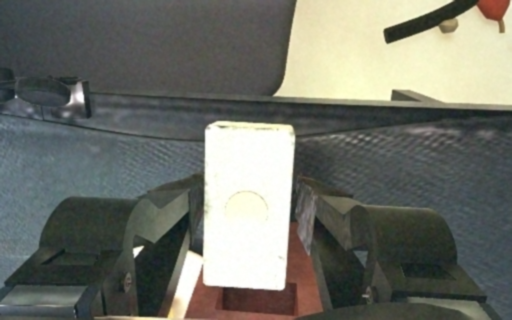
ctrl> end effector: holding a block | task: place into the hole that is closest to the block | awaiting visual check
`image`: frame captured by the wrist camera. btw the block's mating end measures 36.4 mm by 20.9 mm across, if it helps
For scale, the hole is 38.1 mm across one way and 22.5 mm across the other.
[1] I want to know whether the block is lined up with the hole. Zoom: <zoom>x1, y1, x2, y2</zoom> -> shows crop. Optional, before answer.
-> <zoom>110, 20, 410, 320</zoom>
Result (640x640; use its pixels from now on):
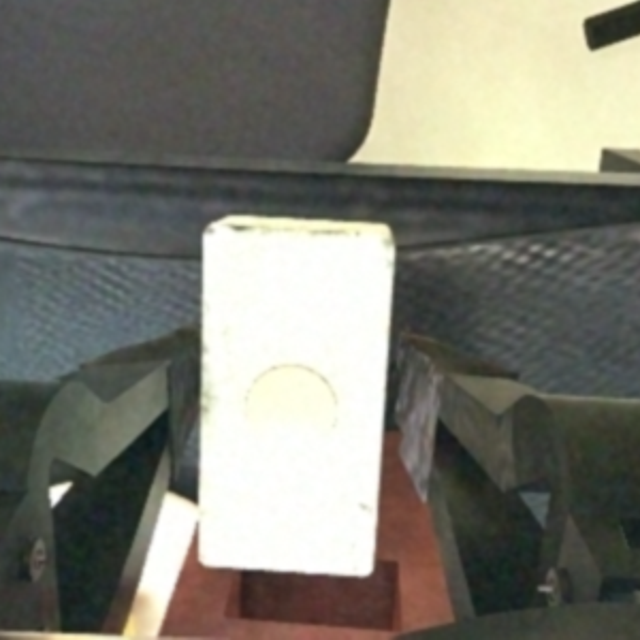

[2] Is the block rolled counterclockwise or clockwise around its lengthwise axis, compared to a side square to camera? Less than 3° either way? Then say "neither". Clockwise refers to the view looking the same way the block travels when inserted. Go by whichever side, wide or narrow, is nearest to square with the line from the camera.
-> Clockwise

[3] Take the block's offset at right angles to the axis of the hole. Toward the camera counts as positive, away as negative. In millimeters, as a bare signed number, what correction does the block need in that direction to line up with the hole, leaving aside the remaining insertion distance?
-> -1.9

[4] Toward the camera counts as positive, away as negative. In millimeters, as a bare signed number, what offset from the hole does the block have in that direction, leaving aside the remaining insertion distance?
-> 1.9

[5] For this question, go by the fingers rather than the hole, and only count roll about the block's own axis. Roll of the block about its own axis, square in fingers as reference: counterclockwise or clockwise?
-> Clockwise

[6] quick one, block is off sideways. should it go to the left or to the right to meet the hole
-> to the right

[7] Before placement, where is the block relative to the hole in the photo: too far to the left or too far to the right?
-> It's too far to the left.

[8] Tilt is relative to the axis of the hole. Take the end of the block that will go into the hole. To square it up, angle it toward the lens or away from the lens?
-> Away from the lens

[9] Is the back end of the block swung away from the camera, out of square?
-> Yes

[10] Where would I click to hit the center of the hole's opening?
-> [315, 587]

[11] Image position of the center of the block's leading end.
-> [289, 546]

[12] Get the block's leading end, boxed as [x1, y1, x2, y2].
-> [198, 518, 372, 578]

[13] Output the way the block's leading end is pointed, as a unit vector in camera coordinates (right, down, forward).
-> [-0.03, 0.98, 0.19]

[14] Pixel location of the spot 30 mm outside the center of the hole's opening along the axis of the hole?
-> [321, 472]

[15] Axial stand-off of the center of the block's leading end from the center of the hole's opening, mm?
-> 12.4 mm

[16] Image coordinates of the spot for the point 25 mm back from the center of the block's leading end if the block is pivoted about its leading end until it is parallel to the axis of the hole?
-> [293, 445]

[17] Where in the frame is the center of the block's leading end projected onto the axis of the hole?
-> [317, 541]

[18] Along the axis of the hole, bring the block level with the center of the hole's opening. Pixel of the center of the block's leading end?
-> [288, 592]
